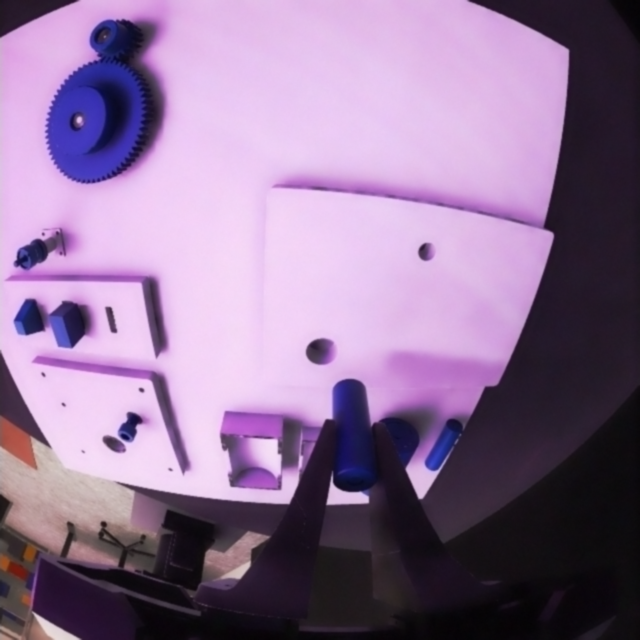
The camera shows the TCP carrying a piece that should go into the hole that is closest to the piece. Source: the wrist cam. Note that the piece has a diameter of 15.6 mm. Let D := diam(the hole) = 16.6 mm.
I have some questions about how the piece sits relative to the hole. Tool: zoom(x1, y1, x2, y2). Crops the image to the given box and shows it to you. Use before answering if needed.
zoom(220, 240, 450, 470)
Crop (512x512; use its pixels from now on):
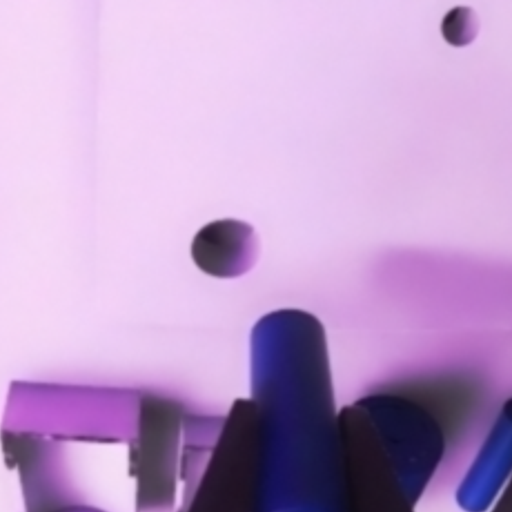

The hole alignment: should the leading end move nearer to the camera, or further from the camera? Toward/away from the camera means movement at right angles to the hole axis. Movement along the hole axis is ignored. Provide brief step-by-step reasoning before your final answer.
Leading end at [287, 337], hole at [227, 249]
Gap along the axis ≈ 29.2 mm
Pushed straight in, it lands at [272, 254]
Its miss has a component of 10.9 px further from the camera
Scale that way ≈ 3.43 px/mm
Offset = 10.9 / 3.43 = 3.2 mm
Final answer: Nearer

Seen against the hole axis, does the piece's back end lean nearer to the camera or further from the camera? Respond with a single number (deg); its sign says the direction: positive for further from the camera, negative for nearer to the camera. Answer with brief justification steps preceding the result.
If it were straight, the piece would be seen about 43° from end-on
It's seen about 41° from end-on
Its back end leans 43 - 41 = 2° nearer to the camera, so its leading end points further from the camera
Final answer: -2

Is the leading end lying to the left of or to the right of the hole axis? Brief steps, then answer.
Leading end at [287, 337], hole at [227, 249]
Gap along the axis ≈ 29.2 mm
Pushed straight in, it lands at [272, 254]
Its miss has a component of 43.9 px to the right
Scale that way ≈ 4.25 px/mm
Offset = 43.9 / 4.25 = 10.3 mm
Final answer: Right

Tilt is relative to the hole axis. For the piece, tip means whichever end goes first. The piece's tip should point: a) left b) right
a

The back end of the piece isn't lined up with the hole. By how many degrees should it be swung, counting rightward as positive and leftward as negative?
+4°

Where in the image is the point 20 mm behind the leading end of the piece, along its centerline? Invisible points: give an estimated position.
[292, 407]

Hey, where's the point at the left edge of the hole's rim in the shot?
[191, 254]

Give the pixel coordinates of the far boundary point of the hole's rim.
[232, 277]

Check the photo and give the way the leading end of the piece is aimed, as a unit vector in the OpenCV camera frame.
[0.02, -0.47, 0.88]

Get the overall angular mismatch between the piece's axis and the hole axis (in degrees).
5°
